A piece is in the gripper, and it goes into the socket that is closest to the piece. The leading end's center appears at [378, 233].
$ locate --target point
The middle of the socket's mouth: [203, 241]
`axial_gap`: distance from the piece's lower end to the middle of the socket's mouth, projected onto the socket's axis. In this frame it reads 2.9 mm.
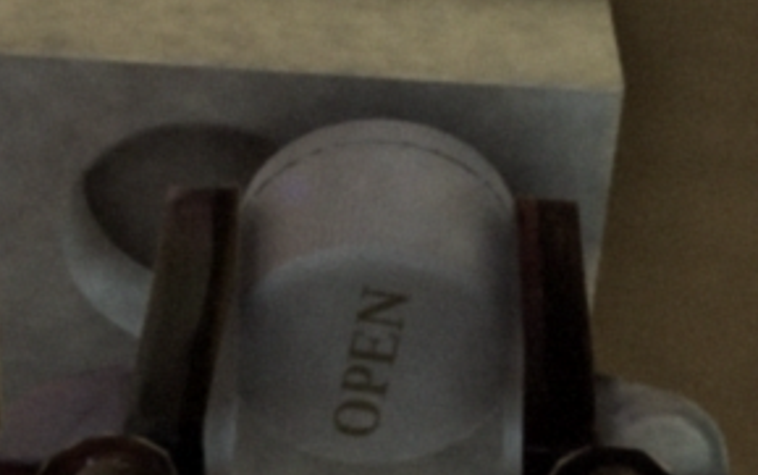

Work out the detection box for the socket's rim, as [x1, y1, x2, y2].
[62, 122, 344, 352]
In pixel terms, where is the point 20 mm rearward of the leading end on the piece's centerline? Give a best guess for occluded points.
[371, 355]
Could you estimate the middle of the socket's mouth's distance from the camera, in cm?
20.0 cm
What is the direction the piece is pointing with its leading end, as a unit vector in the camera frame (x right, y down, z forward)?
[-0.01, -0.56, 0.83]
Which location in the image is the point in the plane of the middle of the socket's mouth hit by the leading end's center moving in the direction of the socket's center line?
[379, 218]
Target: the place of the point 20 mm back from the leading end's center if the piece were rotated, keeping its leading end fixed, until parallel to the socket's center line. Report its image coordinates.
[372, 346]
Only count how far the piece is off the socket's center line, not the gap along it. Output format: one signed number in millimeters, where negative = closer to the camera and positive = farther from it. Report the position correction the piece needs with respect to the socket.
5.9
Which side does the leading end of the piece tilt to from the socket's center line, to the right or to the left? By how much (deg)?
0°
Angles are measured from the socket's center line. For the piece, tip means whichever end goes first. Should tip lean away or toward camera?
away
